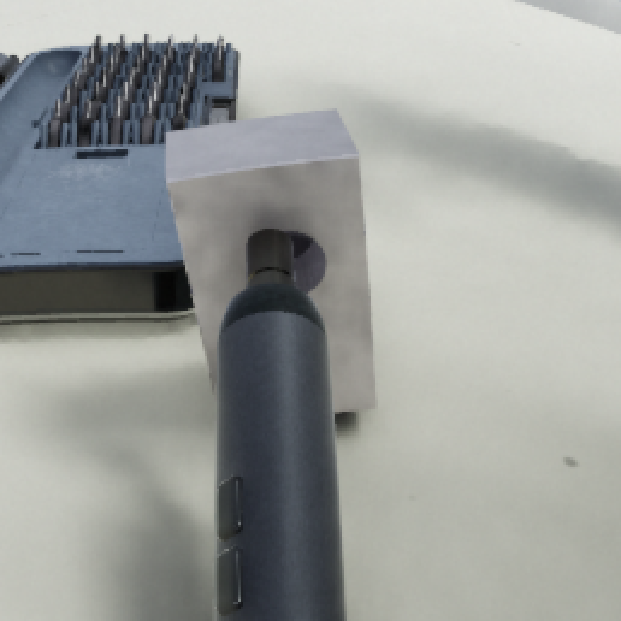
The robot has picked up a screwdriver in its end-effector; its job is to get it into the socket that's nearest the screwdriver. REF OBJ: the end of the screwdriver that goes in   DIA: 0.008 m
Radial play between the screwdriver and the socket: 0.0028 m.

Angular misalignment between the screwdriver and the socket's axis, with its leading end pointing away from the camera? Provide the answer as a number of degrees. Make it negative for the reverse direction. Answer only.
-13
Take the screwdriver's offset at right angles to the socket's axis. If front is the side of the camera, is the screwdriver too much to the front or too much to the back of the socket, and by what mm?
Too much to the front, 5.7 mm.
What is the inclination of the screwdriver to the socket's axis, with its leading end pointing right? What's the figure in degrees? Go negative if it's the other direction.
6
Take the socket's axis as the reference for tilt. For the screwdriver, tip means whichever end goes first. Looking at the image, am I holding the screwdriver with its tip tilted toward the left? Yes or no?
No
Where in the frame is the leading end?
(269, 244)
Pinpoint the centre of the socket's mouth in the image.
(286, 265)
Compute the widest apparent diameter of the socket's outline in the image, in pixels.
81
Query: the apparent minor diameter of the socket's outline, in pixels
68
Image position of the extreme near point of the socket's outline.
(278, 231)
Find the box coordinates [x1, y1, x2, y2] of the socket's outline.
[245, 230, 326, 299]
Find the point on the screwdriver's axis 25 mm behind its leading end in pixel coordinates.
(273, 350)
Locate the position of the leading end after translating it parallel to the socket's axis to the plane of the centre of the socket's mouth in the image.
(268, 239)
